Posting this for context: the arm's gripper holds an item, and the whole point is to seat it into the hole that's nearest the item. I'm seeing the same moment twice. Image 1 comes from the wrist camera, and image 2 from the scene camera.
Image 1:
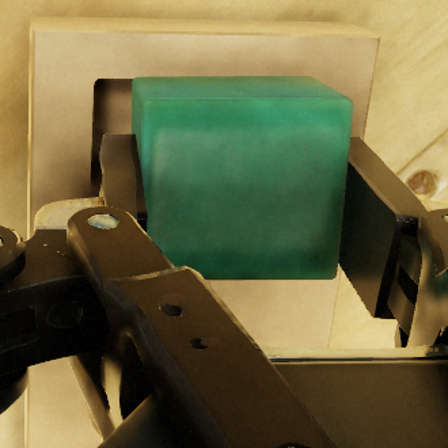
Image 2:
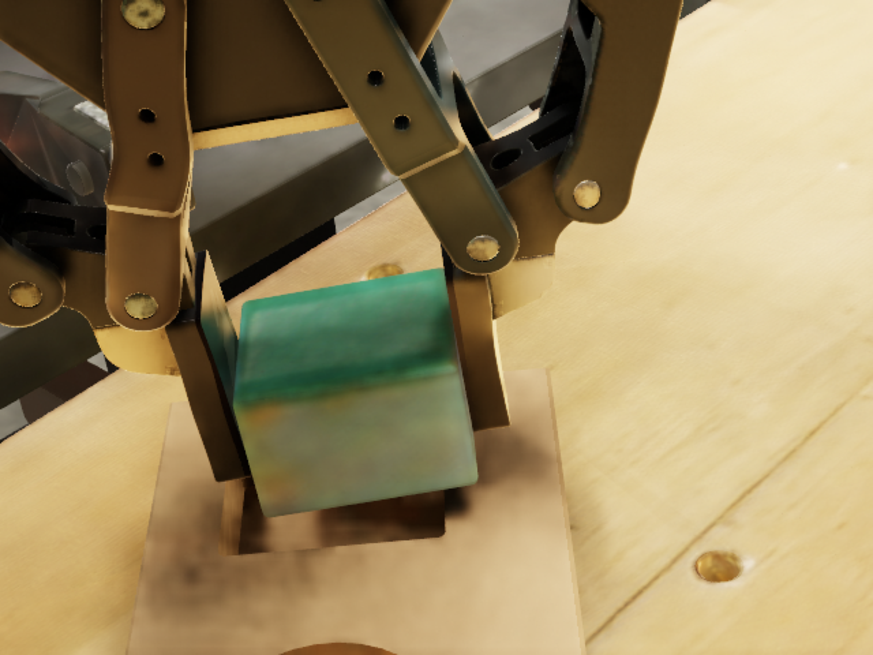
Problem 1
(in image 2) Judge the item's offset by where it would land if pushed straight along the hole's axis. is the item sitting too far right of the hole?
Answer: yes
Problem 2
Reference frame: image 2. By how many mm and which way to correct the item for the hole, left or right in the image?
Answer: 7.7 mm left
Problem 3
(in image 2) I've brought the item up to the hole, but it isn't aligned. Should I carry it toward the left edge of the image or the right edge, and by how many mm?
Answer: The left edge, 7.7 mm
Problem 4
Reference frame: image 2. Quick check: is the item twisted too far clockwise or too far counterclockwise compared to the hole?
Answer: counterclockwise
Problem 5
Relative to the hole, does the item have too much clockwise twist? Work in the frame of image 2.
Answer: No.
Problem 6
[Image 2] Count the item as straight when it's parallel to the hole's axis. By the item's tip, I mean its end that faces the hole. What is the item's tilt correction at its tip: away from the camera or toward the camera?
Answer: The tip needs 4° away from the camera.
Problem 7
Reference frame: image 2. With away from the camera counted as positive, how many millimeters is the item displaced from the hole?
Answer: 2.0 mm
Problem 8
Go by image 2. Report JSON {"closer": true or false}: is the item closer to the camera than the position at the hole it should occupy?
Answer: {"closer": false}
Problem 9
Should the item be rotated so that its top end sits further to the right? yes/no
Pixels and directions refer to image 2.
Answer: yes
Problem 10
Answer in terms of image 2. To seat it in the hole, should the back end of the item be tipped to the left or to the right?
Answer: right
